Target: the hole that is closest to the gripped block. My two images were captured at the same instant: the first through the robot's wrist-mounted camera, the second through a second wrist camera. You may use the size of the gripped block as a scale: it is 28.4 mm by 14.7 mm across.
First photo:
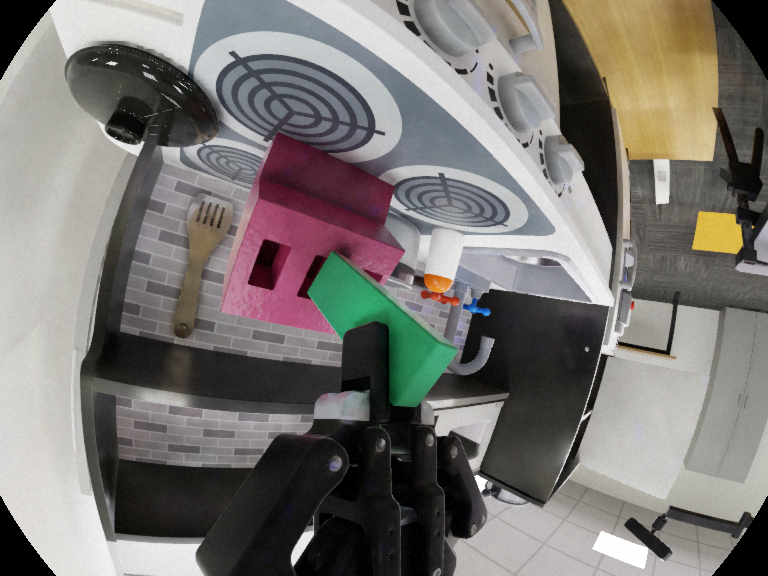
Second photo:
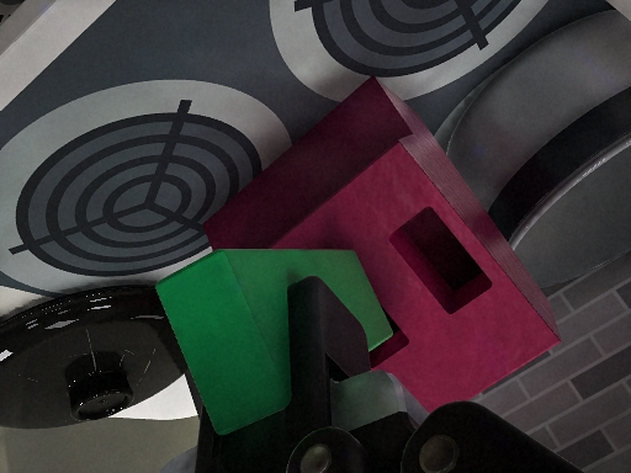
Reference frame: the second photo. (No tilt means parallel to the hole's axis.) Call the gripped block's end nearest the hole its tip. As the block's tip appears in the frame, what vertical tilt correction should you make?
Tip tilted up
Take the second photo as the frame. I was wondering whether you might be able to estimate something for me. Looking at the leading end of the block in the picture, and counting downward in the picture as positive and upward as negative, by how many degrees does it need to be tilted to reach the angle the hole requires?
-13°
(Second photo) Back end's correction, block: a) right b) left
a
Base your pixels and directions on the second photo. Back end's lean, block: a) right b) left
b
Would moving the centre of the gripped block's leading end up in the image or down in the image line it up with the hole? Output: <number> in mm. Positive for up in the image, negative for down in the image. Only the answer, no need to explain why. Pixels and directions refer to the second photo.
-6.7
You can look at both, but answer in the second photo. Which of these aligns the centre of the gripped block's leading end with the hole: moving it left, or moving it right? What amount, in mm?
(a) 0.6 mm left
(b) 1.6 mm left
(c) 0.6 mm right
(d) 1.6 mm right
d
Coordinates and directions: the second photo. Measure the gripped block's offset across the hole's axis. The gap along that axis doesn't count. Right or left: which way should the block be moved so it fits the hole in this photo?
right
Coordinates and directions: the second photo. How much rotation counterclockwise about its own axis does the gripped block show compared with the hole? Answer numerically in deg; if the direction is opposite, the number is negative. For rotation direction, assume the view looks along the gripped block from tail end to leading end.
-11
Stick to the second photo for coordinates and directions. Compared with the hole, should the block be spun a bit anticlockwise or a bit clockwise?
anticlockwise
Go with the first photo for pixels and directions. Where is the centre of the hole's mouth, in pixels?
(318, 279)
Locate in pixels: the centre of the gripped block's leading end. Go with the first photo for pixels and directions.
(328, 275)
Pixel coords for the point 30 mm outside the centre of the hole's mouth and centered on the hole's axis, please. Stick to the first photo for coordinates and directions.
(329, 312)
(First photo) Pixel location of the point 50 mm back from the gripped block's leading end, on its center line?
(372, 321)
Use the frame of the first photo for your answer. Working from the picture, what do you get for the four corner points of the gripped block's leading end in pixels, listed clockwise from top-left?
(331, 249), (351, 259), (326, 300), (305, 292)
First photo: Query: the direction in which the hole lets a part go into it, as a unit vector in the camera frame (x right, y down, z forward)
[-0.35, -0.58, 0.73]
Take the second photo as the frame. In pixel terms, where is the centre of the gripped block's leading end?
(353, 301)
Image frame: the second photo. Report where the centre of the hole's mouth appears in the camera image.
(360, 318)
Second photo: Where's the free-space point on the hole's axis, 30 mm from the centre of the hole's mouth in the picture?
(338, 355)
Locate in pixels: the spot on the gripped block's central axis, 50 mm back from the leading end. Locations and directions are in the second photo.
(297, 318)
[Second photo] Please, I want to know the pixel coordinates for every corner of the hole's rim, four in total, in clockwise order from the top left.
(310, 295), (349, 265), (411, 342), (370, 370)
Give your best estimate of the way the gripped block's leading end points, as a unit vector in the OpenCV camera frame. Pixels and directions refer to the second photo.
[0.31, 0.02, 0.95]
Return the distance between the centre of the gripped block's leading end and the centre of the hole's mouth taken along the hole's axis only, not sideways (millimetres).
3.7 mm
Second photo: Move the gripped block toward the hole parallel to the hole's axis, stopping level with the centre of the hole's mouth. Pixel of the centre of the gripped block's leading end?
(355, 297)
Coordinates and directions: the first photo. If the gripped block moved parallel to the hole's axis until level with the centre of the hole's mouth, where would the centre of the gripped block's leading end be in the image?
(327, 272)
